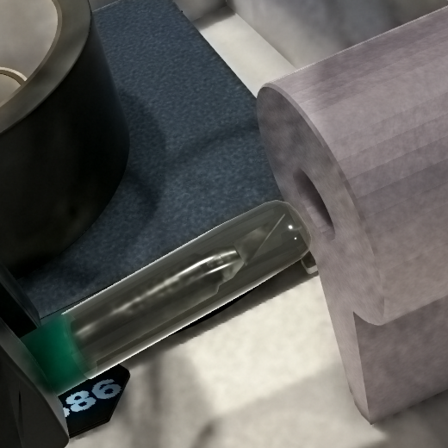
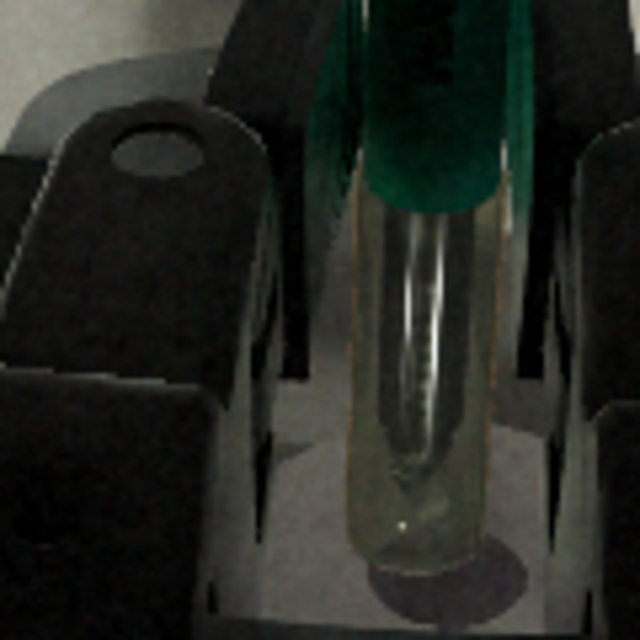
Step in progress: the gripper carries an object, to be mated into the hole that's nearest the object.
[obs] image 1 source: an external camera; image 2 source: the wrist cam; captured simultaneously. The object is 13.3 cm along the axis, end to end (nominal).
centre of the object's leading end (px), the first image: (302, 218)
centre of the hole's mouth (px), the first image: (312, 202)
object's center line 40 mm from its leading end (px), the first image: (103, 329)
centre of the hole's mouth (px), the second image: (447, 575)
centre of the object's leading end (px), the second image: (412, 562)
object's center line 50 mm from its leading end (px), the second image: (434, 125)
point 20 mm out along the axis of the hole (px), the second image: (458, 445)
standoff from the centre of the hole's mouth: 4 mm
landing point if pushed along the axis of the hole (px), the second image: (411, 585)
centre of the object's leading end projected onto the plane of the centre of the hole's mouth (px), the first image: (321, 210)
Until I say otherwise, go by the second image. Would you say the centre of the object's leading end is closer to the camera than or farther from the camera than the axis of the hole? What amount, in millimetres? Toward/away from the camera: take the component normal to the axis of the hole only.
closer, 2 mm
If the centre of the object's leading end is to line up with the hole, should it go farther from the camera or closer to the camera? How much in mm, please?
farther, 2 mm
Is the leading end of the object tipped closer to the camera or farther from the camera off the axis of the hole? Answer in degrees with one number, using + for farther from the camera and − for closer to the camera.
-8
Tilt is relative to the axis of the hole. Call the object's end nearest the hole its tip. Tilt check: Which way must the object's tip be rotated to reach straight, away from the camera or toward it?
The tip must be rotated 8° away from the camera.
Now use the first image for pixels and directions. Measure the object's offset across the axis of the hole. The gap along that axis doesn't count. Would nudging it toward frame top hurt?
No
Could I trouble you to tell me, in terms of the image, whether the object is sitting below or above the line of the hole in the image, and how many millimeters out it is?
Below, 2 mm
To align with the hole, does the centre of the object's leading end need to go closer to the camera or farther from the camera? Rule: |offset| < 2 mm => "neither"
farther
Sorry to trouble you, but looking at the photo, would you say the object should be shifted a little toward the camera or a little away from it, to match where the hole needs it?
away
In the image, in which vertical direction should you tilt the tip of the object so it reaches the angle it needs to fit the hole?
Down
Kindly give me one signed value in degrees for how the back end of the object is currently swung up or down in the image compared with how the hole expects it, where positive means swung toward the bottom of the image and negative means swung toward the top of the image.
+5°
